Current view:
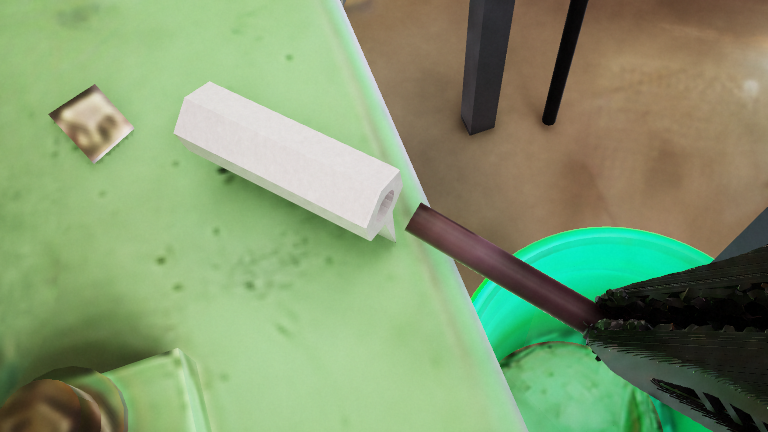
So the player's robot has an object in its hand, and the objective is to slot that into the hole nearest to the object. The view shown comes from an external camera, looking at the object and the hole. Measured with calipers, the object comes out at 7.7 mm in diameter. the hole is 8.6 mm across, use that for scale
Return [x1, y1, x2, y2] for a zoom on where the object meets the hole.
[300, 110, 510, 320]
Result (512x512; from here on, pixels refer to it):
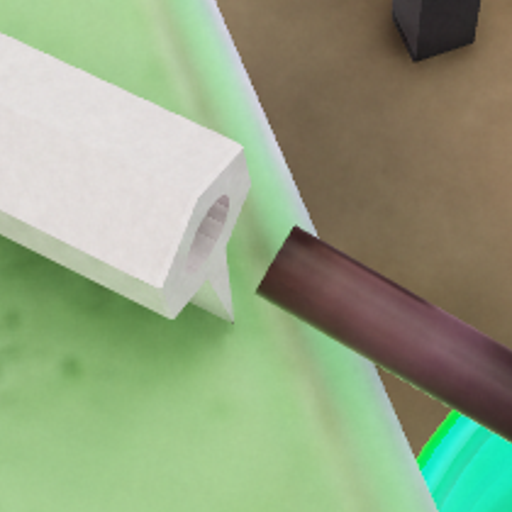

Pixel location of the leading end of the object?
[274, 259]

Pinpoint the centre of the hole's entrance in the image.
[208, 234]

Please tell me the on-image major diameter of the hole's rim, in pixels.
87

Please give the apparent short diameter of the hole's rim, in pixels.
23

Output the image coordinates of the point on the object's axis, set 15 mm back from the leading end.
[412, 339]

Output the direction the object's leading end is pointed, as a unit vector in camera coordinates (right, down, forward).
[-0.86, -0.50, 0.07]

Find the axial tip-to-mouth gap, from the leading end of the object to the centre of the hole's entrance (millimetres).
7.5

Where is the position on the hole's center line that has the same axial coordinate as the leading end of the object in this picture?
[276, 267]

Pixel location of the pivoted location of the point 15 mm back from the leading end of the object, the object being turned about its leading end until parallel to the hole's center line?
[417, 328]

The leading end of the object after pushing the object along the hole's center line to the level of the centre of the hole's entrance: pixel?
[205, 226]

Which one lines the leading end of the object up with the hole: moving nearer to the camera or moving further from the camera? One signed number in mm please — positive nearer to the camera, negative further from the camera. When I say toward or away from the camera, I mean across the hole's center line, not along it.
-2.2

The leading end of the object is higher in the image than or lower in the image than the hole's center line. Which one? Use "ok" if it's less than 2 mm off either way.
ok

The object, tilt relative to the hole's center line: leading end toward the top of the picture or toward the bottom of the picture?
Up

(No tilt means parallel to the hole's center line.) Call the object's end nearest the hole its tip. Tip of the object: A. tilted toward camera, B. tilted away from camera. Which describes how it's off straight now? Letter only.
A

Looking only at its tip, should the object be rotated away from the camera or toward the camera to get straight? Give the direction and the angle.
Away from the camera, 10.9°

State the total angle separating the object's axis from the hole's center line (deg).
11.7
